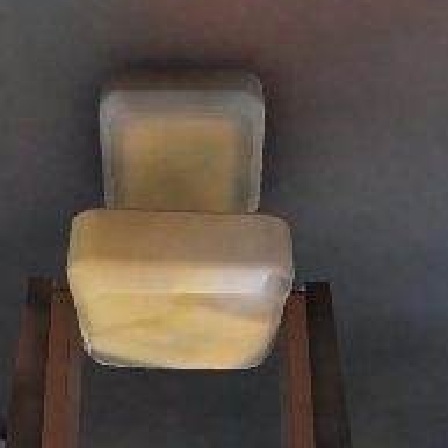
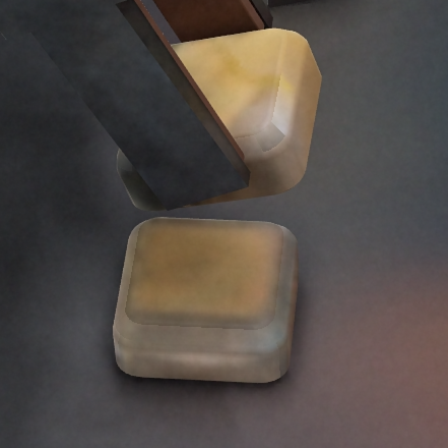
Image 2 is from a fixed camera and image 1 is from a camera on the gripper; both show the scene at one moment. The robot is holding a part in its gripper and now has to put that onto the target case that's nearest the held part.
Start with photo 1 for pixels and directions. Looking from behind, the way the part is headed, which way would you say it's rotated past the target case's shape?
Clockwise.
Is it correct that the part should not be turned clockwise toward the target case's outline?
Yes
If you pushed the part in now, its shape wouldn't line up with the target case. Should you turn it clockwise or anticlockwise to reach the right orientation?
Turn it anticlockwise.
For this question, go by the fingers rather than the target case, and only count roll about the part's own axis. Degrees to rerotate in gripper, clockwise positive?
-2°
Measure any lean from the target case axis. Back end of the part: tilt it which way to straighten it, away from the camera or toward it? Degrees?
Toward the camera, 16°
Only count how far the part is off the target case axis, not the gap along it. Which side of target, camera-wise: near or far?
Near.
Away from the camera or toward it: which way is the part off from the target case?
toward
